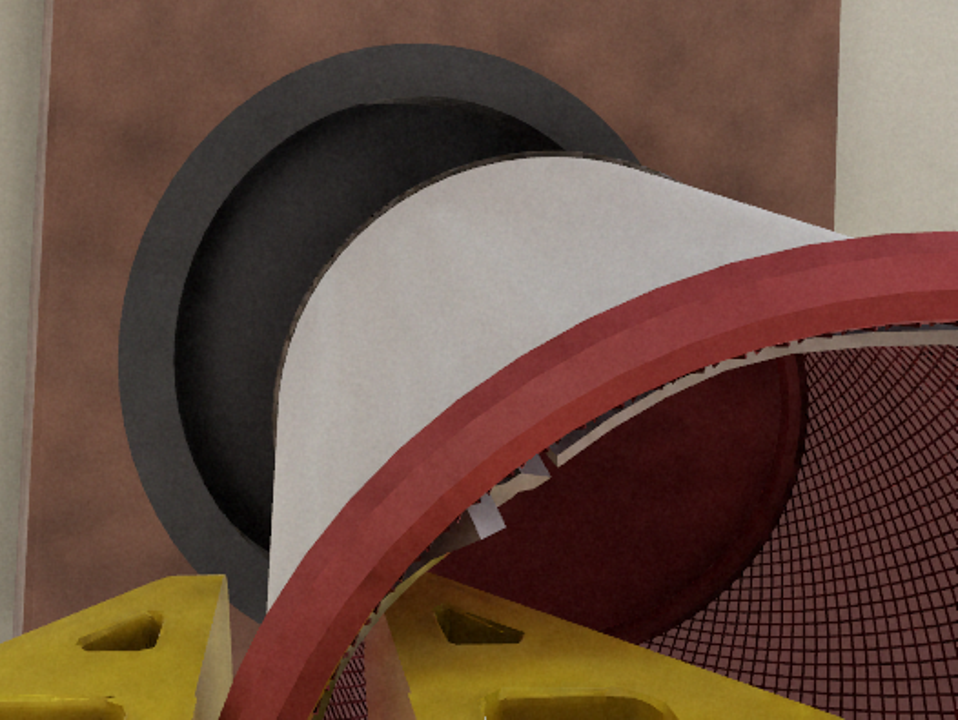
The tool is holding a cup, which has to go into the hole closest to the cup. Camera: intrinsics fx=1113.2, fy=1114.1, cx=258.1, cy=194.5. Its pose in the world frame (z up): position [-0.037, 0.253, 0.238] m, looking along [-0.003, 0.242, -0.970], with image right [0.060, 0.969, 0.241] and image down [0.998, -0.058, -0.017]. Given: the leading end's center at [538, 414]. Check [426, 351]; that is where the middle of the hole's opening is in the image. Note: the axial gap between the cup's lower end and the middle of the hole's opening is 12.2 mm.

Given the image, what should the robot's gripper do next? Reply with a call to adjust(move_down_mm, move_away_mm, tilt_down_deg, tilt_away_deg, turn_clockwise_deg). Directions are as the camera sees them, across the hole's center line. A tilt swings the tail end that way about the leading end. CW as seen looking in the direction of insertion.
adjust(-3.7, -15.0, -14, 10, 0)
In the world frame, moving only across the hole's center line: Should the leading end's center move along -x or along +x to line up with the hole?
-x
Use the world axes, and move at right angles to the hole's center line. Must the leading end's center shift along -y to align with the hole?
yes
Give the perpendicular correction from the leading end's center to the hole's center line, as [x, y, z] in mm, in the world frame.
[-9.2, -12.5, 0.0]
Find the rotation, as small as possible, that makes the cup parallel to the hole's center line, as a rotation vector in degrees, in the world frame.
[-15, -9, 0]
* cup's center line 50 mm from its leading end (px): [652, 579]
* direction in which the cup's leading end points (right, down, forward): [0.01, -0.16, 0.99]
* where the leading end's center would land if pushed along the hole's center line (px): [502, 401]
